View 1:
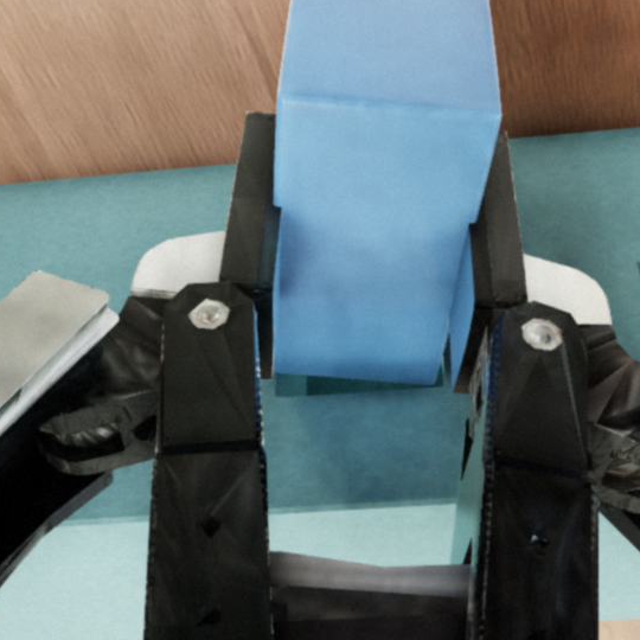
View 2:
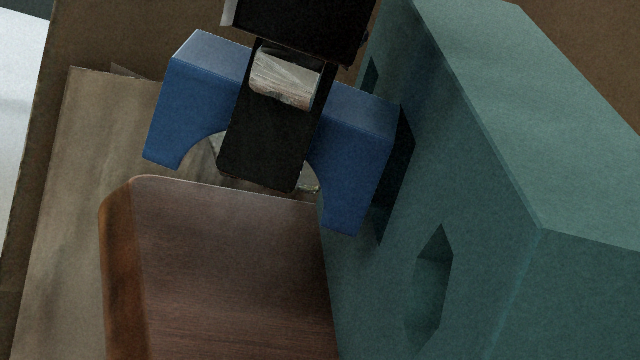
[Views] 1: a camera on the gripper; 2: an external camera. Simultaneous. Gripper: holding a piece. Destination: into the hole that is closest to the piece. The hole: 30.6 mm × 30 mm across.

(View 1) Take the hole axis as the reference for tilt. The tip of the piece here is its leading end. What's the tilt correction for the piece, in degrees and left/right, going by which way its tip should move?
10.5° right
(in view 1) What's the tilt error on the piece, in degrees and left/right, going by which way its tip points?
10.5° left
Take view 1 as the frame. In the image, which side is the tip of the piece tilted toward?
Left
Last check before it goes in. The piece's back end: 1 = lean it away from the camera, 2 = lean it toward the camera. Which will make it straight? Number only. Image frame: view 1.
1
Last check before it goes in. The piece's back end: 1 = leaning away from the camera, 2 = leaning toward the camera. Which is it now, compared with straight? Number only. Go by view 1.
2
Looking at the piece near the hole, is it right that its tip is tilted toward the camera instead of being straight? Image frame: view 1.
No
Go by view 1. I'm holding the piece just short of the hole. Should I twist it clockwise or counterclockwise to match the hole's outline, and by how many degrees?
Counterclockwise, 2.5 degrees.
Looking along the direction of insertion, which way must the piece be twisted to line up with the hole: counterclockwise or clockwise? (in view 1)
counterclockwise
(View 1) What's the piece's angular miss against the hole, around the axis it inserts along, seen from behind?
2.5 degrees clockwise
